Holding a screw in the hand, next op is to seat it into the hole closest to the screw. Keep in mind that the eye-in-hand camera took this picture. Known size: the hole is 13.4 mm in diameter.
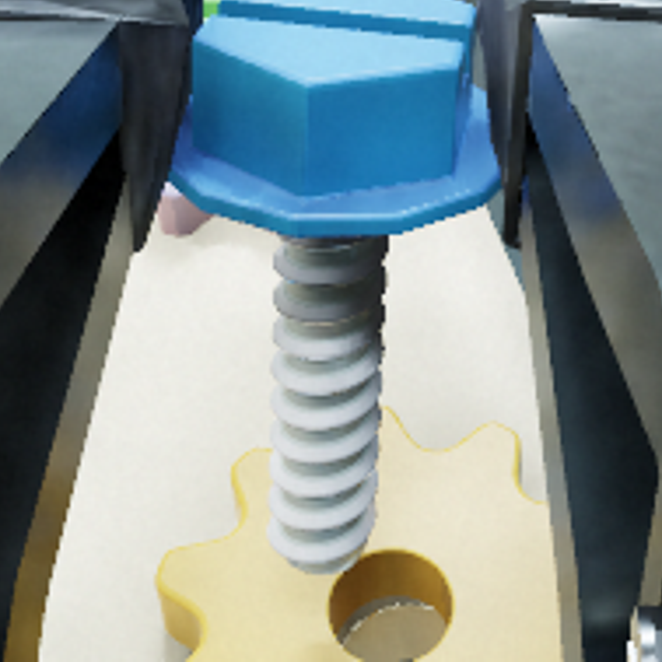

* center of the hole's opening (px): (390, 606)
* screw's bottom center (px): (321, 538)
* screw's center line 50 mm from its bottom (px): (335, 107)
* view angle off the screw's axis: 49°
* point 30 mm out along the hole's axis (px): (377, 433)

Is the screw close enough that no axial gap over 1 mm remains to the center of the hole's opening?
no
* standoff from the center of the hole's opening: 13 mm
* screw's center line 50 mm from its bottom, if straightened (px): (282, 197)
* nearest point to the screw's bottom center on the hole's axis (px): (385, 537)
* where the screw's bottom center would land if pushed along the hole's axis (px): (329, 607)

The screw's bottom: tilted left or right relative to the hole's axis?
left

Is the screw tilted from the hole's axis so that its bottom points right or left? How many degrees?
left, 6°

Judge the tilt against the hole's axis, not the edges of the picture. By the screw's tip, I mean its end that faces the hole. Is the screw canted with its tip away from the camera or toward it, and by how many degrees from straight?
Tip toward the camera, 15°

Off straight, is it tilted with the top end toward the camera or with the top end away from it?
Top away

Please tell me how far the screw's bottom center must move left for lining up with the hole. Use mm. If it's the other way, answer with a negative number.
-7

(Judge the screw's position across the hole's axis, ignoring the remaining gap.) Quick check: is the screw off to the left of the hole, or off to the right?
It's off to the left.
